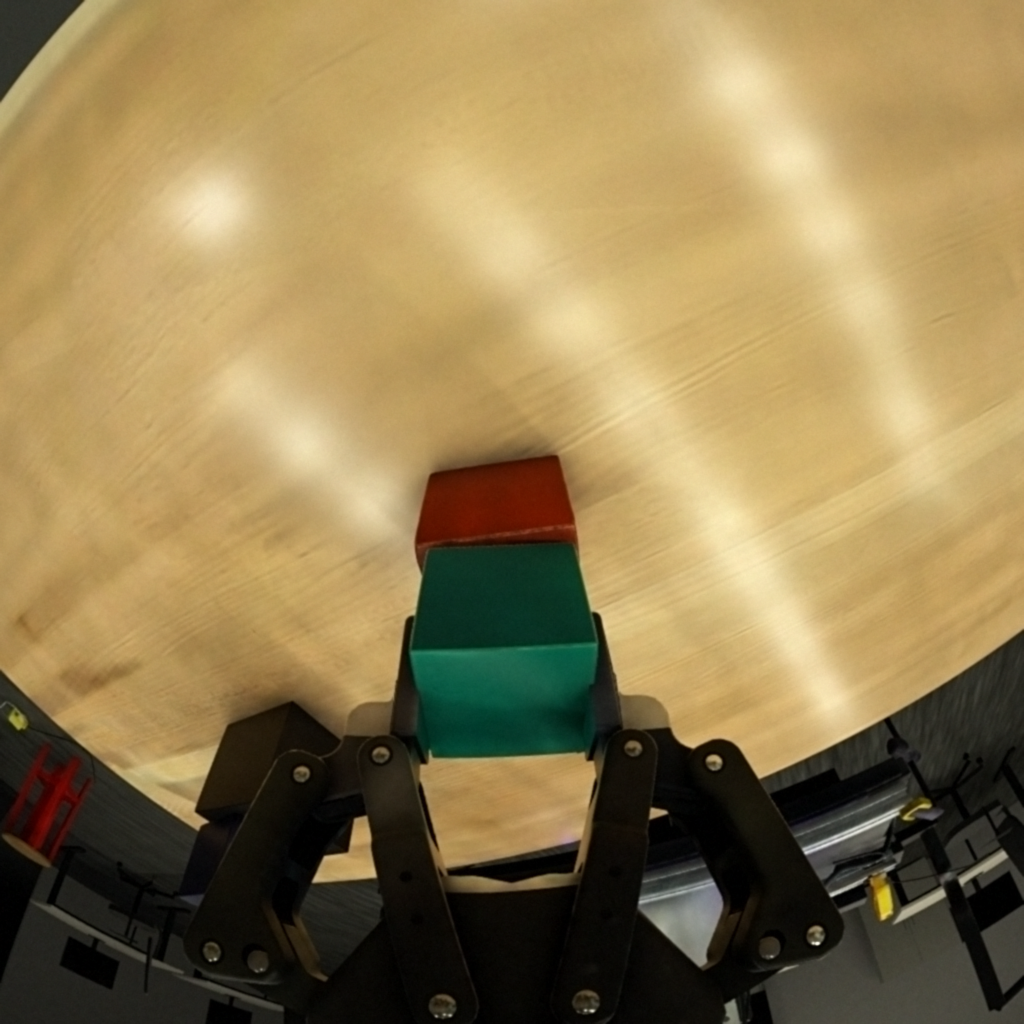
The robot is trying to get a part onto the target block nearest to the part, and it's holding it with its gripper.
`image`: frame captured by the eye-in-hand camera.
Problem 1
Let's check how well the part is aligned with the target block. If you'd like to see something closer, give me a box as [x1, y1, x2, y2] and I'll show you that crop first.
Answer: [300, 420, 660, 780]
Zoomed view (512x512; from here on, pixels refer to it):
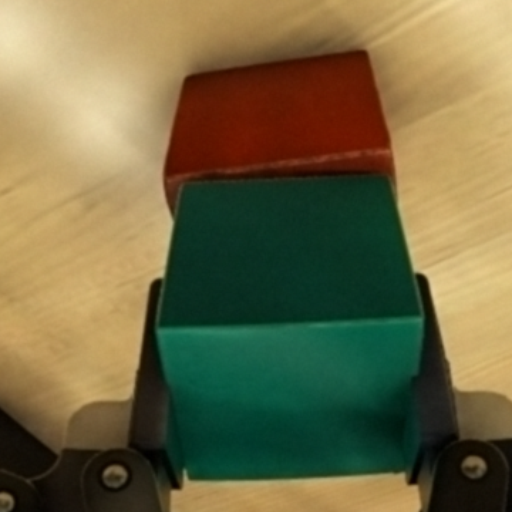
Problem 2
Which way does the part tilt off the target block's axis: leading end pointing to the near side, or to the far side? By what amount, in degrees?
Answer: Far side, 1.5°
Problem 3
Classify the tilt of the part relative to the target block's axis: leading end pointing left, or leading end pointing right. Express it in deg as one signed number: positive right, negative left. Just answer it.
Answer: -0.3
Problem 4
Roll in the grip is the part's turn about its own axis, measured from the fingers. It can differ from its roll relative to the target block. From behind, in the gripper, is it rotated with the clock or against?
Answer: against
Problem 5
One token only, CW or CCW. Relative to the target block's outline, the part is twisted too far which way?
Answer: CW
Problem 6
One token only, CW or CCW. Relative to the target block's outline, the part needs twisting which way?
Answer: CCW
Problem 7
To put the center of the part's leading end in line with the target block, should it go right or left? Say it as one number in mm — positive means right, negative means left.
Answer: 0
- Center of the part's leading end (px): (290, 261)
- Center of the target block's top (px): (292, 254)
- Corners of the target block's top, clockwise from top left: (157, 179), (394, 147), (408, 317), (207, 340)
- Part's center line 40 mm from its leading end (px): (294, 396)
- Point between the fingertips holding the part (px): (290, 297)
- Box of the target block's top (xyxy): [157, 147, 408, 340]
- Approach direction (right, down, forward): [-0.02, -0.51, 0.86]
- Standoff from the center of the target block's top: 3 mm
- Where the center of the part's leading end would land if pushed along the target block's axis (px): (290, 253)
